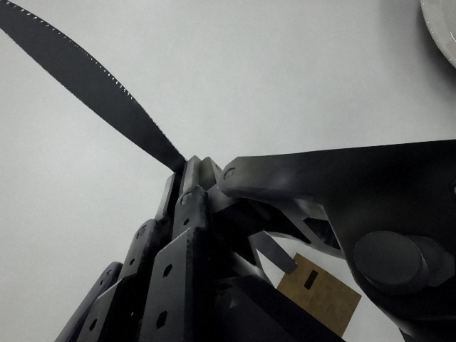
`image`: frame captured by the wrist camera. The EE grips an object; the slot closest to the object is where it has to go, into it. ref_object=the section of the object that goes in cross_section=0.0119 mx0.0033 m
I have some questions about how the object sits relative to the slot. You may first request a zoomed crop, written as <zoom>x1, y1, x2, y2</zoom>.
<zoom>240, 210, 340, 310</zoom>
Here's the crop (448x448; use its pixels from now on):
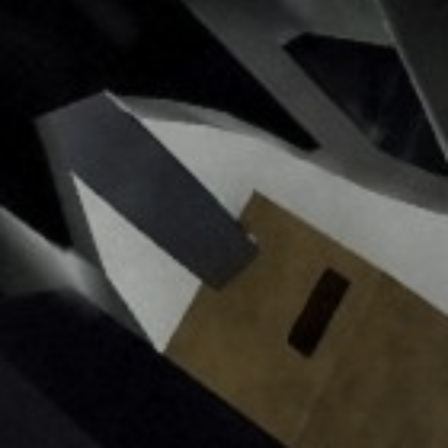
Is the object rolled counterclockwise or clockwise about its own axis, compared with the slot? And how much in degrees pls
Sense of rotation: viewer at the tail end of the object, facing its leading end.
14.5 deg clockwise
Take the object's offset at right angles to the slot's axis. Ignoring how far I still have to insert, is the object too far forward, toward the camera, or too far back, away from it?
It's too far back.
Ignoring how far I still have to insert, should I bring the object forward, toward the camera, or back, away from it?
I should bring it forward.
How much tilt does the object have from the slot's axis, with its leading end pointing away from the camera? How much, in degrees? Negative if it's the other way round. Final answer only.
-1.9
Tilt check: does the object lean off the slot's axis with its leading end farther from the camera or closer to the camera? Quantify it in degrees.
1.9 deg closer
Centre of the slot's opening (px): (318, 311)
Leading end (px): (235, 265)
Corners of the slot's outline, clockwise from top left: (326, 265), (351, 281), (309, 360), (285, 341)
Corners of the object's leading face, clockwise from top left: (207, 280), (253, 237), (264, 251), (217, 294)
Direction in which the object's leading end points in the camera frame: [0.66, 0.67, 0.35]
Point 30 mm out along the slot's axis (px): (204, 240)
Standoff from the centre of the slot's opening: 12.0 mm
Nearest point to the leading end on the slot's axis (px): (274, 284)
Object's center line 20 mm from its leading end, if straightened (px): (158, 217)
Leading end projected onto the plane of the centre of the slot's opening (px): (278, 292)
